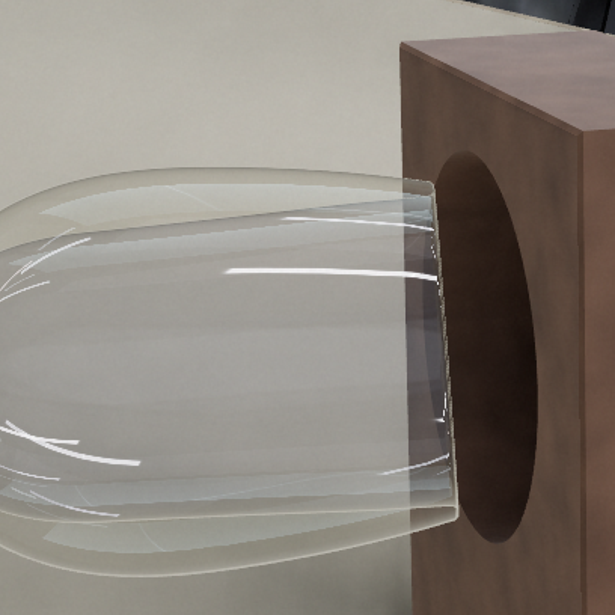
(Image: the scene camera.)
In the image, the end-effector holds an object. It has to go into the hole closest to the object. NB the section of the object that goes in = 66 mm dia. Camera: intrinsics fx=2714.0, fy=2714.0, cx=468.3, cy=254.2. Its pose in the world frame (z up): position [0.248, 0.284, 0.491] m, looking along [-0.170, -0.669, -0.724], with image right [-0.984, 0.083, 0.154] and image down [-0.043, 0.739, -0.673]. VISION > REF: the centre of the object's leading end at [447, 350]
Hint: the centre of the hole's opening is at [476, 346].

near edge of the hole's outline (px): [534, 341]
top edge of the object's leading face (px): [433, 180]
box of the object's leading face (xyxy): [433, 180, 460, 520]
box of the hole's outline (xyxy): [422, 151, 537, 543]
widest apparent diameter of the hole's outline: 394 px
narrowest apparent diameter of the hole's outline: 110 px
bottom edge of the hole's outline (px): [494, 543]
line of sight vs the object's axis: 90°
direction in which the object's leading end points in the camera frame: [1.00, -0.08, 0.02]
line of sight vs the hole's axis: 74°
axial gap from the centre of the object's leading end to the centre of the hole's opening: 8.5 mm
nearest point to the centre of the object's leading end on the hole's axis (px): [429, 351]
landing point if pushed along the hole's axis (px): [494, 345]
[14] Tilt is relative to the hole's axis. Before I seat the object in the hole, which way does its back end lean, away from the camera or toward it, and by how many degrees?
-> Away from the camera, by 15 degrees.
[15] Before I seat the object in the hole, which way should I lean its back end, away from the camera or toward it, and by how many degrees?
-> Toward the camera, by 15 degrees.
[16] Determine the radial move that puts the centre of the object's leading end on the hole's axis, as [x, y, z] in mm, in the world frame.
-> [1.2, -7.2, -8.8]
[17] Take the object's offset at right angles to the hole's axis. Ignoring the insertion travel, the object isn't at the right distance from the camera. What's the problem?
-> It's too close to the camera.
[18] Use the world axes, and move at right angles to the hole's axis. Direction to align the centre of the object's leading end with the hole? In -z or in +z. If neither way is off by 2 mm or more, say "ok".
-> -z
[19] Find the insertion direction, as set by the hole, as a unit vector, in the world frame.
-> [-0.99, -0.16, 0.00]
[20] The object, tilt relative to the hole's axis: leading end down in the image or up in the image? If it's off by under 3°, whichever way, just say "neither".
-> neither
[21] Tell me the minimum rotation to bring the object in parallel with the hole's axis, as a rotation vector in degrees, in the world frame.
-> [2, -11, 10]
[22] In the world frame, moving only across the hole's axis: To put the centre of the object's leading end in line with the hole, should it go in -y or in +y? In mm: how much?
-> -y, 7.2 mm
